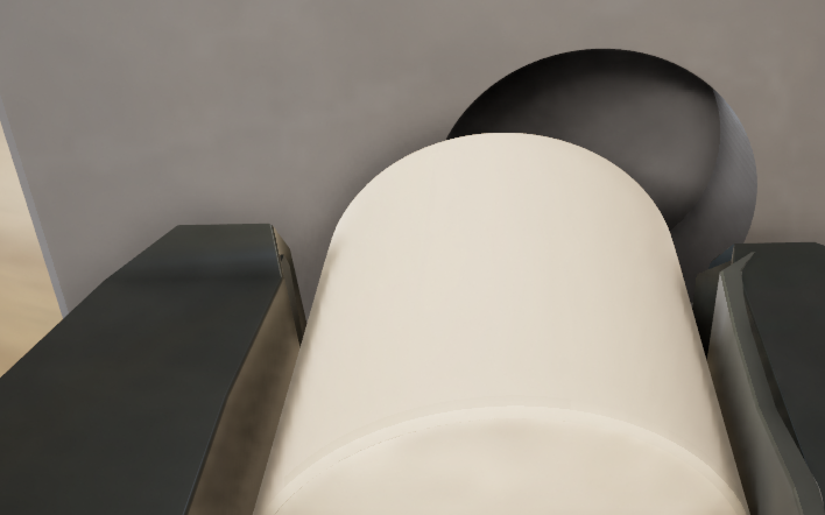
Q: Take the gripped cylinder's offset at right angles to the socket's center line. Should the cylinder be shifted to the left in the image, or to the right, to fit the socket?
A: It should be shifted to the right.
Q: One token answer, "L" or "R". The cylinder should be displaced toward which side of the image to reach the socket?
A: R
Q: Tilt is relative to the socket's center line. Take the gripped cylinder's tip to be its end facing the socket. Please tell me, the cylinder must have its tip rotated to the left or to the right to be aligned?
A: To the left.
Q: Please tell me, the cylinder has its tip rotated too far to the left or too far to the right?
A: Too far to the right.
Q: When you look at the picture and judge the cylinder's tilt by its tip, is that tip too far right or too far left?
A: The tip is too far right.
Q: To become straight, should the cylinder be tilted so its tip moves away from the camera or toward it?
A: It should be tilted so its tip moves away from the camera.
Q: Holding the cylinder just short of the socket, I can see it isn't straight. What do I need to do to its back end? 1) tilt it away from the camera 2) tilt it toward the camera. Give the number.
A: 2
